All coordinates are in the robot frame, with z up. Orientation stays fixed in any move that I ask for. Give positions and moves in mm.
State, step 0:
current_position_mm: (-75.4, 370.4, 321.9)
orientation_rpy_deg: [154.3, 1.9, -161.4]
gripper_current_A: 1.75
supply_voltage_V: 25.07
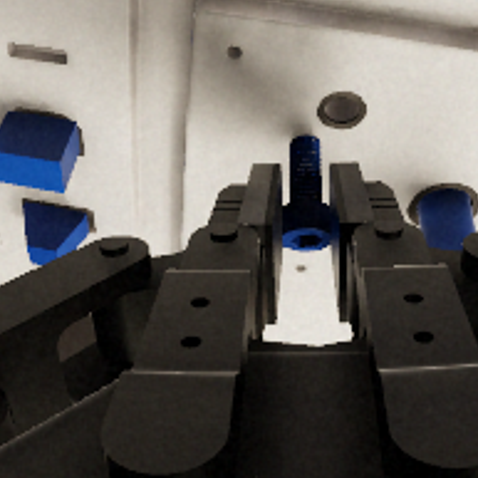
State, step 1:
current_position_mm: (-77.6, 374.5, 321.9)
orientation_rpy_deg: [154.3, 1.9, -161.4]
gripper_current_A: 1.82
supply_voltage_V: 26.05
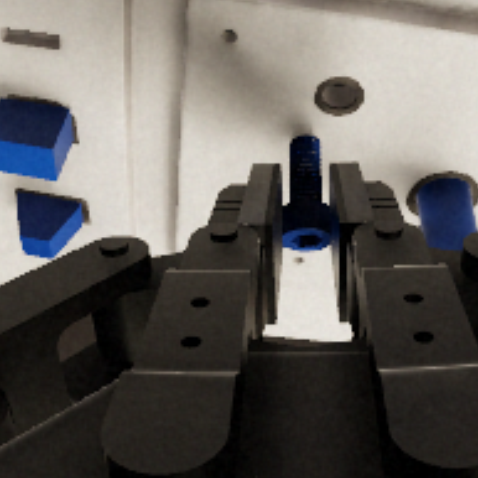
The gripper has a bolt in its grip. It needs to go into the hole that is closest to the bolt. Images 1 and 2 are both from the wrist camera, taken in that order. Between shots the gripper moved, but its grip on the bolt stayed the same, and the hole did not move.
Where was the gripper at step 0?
(-75.4, 370.4, 321.9)
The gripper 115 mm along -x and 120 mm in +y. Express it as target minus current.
(-115.0, 120.0, 0.0)
